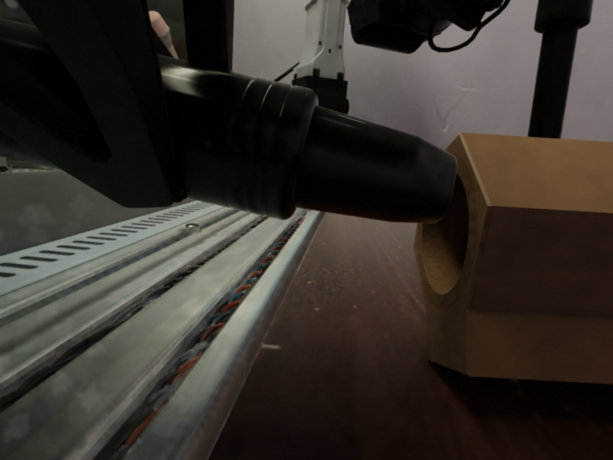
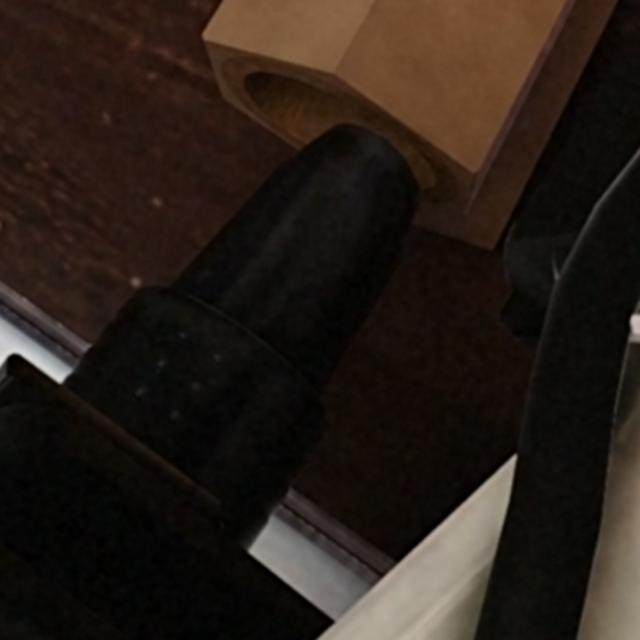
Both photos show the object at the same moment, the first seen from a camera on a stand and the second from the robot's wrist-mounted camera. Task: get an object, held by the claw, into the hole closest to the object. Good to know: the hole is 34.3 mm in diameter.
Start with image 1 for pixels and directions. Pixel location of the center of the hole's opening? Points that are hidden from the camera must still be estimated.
(441, 231)
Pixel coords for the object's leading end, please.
(445, 190)
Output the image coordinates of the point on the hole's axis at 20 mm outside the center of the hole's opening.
(369, 227)
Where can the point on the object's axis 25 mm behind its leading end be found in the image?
(344, 167)
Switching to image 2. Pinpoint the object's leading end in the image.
(379, 159)
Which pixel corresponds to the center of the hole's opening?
(338, 133)
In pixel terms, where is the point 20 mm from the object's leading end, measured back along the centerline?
(301, 266)
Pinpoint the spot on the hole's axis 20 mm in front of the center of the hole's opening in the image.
(277, 242)
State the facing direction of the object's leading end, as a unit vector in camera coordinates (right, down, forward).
[0.53, -0.74, 0.42]
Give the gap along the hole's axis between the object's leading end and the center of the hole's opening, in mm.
4.5 mm
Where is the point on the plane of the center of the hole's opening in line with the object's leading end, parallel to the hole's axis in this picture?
(393, 132)
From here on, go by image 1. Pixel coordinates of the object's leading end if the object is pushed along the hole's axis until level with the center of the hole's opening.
(464, 191)
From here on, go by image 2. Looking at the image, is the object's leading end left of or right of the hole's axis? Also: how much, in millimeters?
Right, 7.3 mm
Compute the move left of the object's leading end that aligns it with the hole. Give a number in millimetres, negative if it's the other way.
7.3
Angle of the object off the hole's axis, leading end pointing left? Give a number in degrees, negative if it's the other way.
-7
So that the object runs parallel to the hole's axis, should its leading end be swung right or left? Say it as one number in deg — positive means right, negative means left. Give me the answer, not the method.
-7
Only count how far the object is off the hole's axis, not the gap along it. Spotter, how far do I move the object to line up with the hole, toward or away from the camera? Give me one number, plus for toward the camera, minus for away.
-14.8 mm
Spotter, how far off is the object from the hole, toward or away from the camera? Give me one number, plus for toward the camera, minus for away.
+14.8 mm
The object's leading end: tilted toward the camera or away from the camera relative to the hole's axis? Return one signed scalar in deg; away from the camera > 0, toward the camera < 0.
7
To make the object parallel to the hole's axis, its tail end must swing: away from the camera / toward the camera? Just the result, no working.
Away
